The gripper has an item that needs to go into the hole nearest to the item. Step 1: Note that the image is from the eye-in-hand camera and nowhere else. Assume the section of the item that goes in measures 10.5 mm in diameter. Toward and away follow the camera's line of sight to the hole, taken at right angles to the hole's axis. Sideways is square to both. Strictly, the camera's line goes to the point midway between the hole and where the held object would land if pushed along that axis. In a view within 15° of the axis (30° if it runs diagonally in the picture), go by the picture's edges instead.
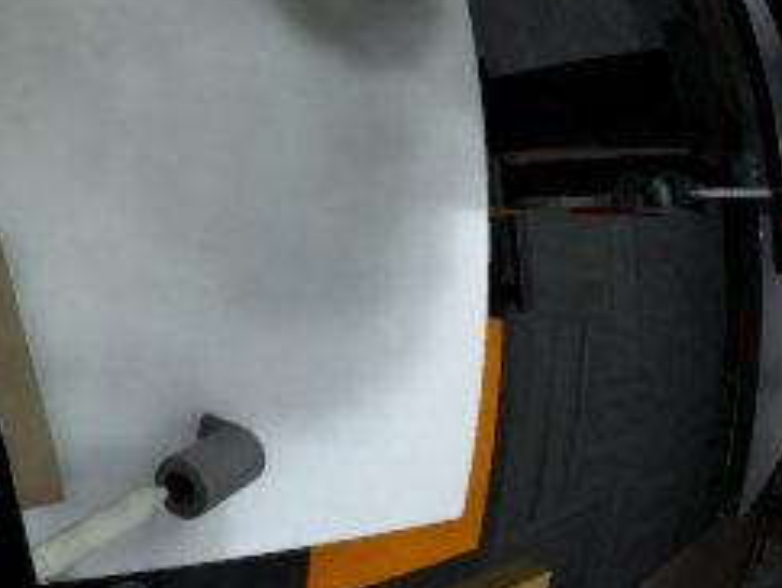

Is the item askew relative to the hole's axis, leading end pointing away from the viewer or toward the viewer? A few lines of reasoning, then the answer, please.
If it were straight, the item would be seen about 47° from end-on
It's seen about 51° from end-on
Its back end leans 51 - 47 = 4° away from the viewer, so its leading end points toward the viewer
=> Toward
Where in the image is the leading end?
(165, 491)
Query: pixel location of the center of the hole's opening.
(180, 489)
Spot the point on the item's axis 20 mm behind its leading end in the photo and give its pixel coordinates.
(121, 516)
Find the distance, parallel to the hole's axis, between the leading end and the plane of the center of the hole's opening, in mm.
4.3 mm
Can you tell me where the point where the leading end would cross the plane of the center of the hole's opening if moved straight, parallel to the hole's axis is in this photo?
(173, 486)
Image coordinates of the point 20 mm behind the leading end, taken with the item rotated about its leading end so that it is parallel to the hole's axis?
(123, 514)
